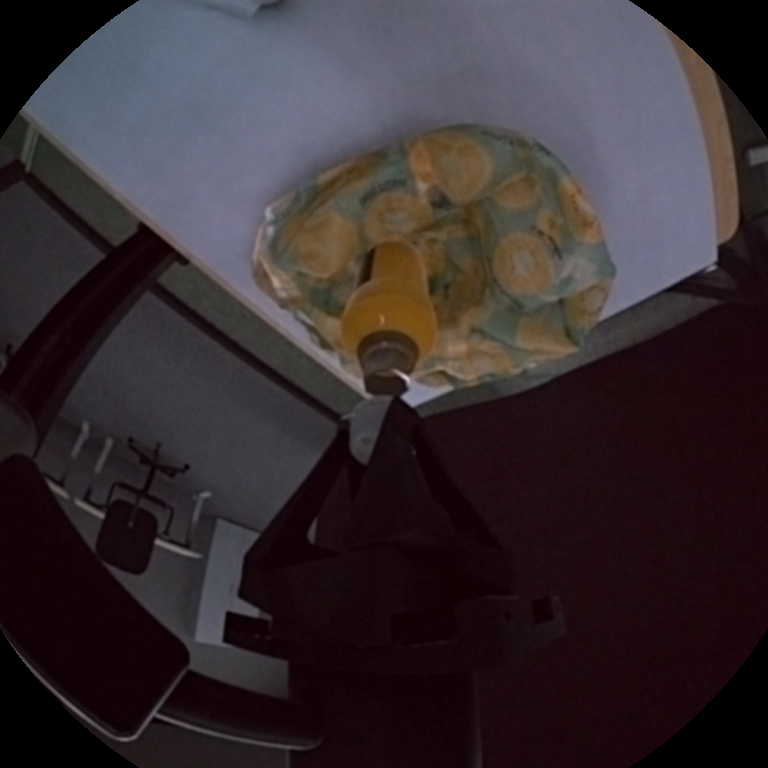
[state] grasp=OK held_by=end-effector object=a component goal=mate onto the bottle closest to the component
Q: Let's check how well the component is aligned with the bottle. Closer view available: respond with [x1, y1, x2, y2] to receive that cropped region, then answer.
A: [320, 370, 430, 480]
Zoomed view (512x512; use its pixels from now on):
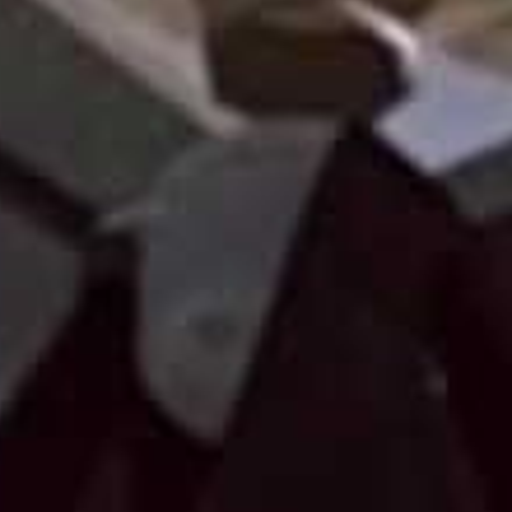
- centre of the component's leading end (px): (298, 227)
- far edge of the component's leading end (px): (294, 322)
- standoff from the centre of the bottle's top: 21.1 mm
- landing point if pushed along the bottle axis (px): (306, 73)
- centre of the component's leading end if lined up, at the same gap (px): (302, 226)
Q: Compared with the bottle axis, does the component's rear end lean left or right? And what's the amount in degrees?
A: 1 degree right
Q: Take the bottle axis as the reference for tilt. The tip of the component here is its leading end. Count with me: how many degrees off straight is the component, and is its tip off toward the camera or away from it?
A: 9 degrees, away from the camera.
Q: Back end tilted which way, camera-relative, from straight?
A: Toward the camera.
